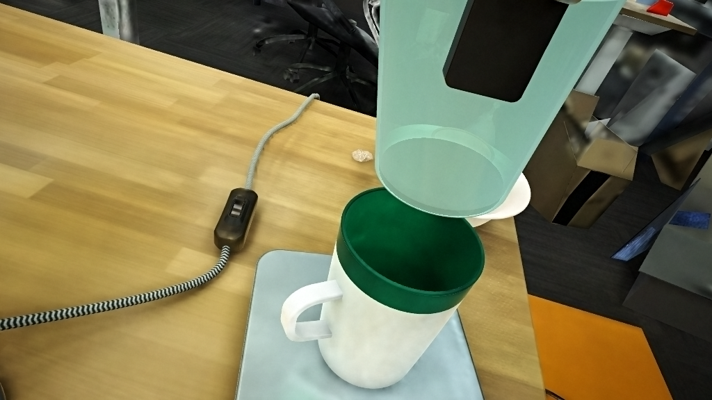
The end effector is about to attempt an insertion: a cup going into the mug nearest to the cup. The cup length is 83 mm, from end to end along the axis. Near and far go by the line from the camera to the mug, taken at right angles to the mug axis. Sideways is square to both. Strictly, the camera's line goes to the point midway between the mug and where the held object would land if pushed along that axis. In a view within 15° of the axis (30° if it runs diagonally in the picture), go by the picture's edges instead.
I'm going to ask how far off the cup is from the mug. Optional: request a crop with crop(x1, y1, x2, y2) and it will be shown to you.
crop(220, 30, 590, 400)
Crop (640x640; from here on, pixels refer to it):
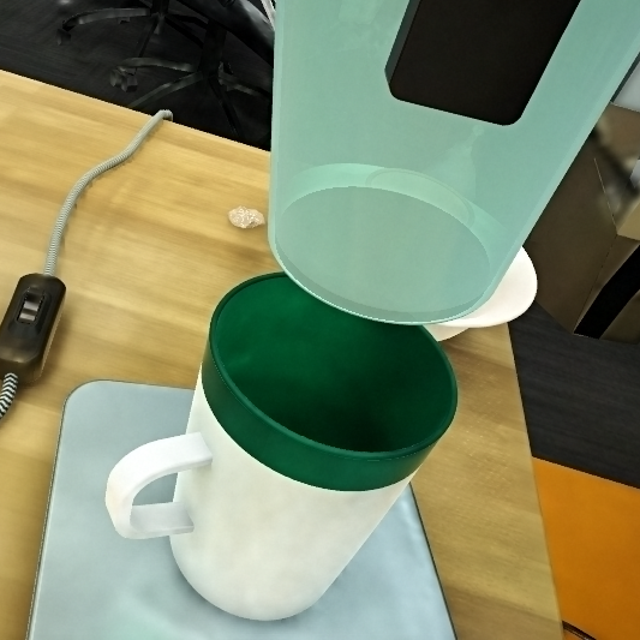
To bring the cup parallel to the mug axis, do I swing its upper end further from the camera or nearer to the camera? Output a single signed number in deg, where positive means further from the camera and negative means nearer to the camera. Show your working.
Lower end at (380, 251)
30 mm back along its center line: (410, 146)
If it were straight, that would be at (426, 148)
The difference has a component of 2.7 px nearer to the camera
At about 1.73 px/mm, that's 2.7 / 1.73 = 1.6 mm
Its upper end leans asin(1.6 / 30) = 3° that way, so its lower end points further from the camera
Answer: 3
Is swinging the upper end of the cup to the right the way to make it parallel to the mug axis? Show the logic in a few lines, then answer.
Lower end at (380, 251)
30 mm back along its center line: (410, 146)
If it were straight, that would be at (426, 148)
The difference has a component of 15.4 px to the left
At about 4.4 px/mm, that's 15.4 / 4.4 = 3.5 mm
Its upper end leans asin(3.5 / 30) = 7° that way, so its lower end points to the right
Answer: yes
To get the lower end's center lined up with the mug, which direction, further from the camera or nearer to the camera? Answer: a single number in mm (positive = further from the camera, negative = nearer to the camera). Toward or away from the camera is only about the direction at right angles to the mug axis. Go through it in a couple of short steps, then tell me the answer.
Lower end at (380, 251), mug at (335, 351)
Gap along the axis ≈ 37.3 mm
Pushed straight in, it lands at (335, 353)
Its miss has a component of 1.4 px nearer to the camera
Scale that way ≈ 2.21 px/mm
Offset = 1.4 / 2.21 = 0.6 mm
Answer: 0.6
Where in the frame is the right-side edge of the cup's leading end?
(495, 286)
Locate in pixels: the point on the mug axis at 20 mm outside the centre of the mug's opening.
(358, 300)
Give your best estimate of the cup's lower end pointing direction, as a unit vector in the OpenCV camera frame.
[-0.10, 0.77, 0.63]
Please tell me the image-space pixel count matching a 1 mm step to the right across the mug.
3.5
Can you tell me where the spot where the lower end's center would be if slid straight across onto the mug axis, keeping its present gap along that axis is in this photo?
(380, 249)
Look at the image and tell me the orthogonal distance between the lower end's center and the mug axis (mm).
0.7 mm
